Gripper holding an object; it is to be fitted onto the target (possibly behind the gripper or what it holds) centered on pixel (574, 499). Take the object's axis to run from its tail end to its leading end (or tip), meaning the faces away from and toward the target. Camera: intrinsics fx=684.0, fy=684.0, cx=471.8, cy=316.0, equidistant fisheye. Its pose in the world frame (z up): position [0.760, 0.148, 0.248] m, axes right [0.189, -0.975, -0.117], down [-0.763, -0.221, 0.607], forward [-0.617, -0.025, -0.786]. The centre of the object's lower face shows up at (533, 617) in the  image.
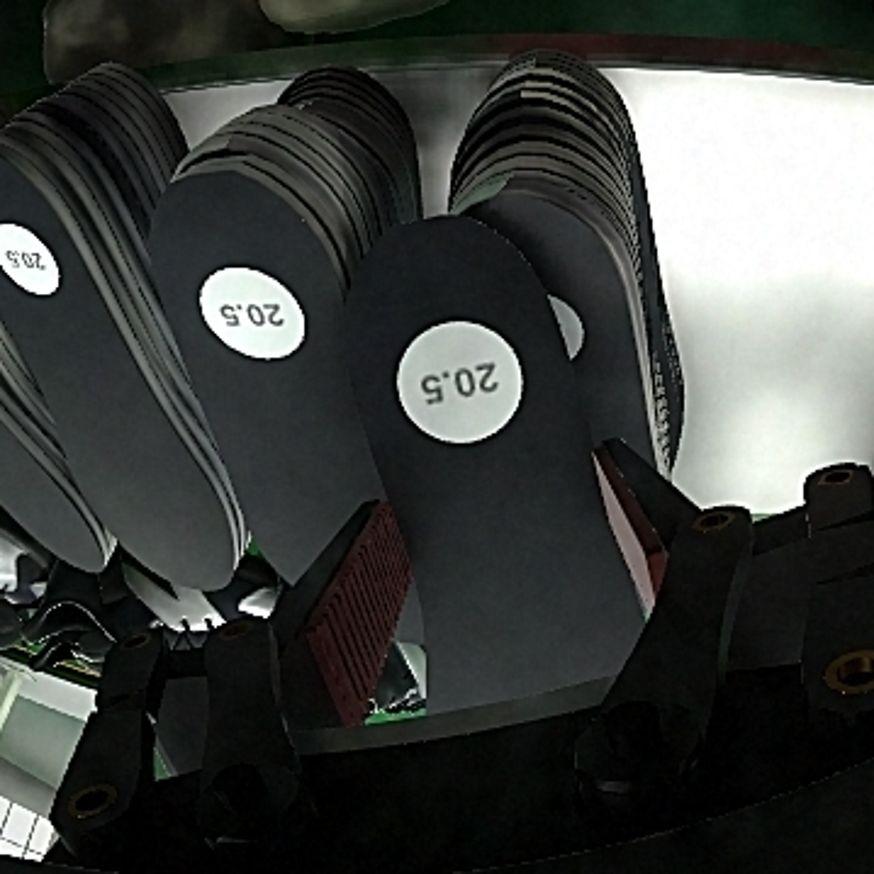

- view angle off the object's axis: 36 deg

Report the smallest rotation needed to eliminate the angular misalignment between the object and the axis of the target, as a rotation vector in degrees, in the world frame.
[-1, -28, 0]

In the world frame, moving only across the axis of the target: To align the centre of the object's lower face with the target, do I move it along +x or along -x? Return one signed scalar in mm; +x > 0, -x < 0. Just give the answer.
-4

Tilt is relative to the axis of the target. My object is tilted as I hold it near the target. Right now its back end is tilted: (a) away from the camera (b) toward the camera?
b

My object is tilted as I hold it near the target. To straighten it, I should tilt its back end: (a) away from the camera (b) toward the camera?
a
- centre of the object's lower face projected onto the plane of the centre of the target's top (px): (542, 485)

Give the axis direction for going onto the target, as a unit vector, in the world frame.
[0.00, 0.00, -1.00]

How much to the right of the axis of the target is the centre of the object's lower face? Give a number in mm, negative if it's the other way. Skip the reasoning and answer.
-11
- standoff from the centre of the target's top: 49 mm

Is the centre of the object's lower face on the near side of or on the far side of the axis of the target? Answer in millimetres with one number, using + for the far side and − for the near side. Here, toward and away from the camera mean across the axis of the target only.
-7

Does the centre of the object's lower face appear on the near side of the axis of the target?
yes

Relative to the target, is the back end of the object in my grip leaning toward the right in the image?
Yes

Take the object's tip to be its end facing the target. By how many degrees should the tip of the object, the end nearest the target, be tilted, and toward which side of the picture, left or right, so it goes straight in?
7° to the right
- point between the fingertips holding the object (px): (500, 511)

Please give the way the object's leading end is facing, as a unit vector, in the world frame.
[-0.47, 0.01, -0.89]
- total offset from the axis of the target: 13 mm
